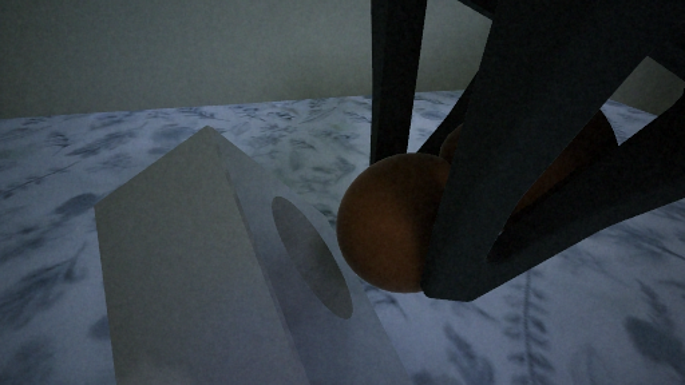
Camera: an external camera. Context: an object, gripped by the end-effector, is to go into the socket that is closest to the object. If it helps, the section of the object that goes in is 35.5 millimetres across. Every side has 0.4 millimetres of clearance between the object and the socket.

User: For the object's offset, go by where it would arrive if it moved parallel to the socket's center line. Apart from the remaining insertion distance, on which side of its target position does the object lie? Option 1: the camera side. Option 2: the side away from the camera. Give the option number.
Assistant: 2
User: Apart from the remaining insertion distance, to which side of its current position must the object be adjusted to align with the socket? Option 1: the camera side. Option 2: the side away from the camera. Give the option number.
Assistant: 1
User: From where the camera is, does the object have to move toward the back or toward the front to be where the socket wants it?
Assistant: front
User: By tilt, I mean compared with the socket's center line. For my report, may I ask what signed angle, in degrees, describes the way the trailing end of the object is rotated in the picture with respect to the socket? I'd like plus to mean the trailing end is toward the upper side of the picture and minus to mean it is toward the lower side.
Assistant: -3°
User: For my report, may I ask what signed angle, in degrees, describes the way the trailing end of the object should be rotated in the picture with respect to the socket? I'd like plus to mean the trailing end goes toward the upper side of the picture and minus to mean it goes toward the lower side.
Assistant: +3°
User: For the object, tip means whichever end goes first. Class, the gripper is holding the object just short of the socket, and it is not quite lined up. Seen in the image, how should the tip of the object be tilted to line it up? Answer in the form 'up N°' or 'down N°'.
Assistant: down 3°
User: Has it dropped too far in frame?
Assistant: Yes
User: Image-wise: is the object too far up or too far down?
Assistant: Too far down
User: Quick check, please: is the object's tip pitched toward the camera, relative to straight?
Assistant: Yes
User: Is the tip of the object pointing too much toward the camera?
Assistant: Yes
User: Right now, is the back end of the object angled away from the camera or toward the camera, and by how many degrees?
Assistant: Away from the camera, 2 degrees
